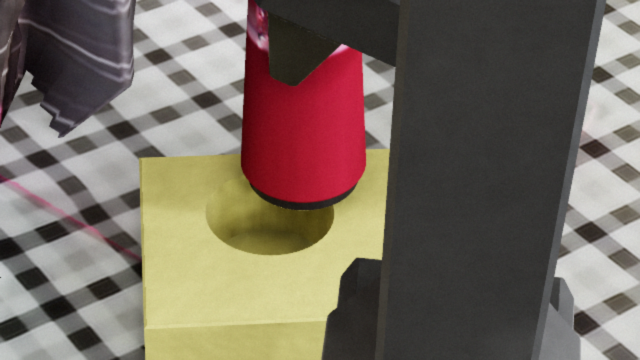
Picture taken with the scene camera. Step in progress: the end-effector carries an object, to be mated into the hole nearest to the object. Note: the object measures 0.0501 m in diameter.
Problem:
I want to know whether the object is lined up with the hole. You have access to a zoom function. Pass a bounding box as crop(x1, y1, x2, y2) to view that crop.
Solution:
crop(130, 0, 460, 330)
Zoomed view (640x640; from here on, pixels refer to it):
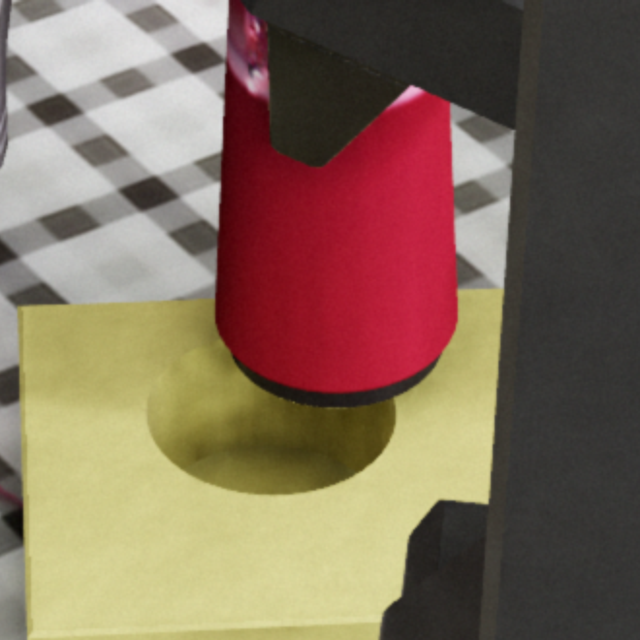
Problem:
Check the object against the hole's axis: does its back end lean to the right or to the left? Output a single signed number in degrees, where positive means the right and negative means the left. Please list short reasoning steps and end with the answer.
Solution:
Leading end at (336, 341)
30 mm back along its center line: (336, 226)
If it were straight, that would be at (340, 226)
The difference has a component of 3.6 px to the left
At about 4.95 px/mm, that's 3.6 / 4.95 = 0.7 mm
Its back end leans asin(0.7 / 30) = 1° that way, so its leading end points to the right
Answer: -1
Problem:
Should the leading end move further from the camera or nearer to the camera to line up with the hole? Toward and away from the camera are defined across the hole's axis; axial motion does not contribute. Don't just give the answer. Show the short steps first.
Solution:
Leading end at (336, 341), hole at (271, 411)
Gap along the axis ≈ 2.6 mm
Pushed straight in, it lands at (335, 351)
Its miss has a component of 62.3 px further from the camera
Scale that way ≈ 3.12 px/mm
Offset = 62.3 / 3.12 = 20.0 mm
Answer: Nearer
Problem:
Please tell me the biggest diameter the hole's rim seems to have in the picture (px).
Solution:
250 px
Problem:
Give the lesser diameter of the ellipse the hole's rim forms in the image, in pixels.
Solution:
162 px
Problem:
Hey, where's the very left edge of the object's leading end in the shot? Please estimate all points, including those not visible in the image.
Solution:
(228, 340)
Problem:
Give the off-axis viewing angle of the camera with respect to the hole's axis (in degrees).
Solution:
50 degrees
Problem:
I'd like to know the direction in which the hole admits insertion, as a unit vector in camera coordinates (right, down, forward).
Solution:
[-0.03, 0.77, 0.63]
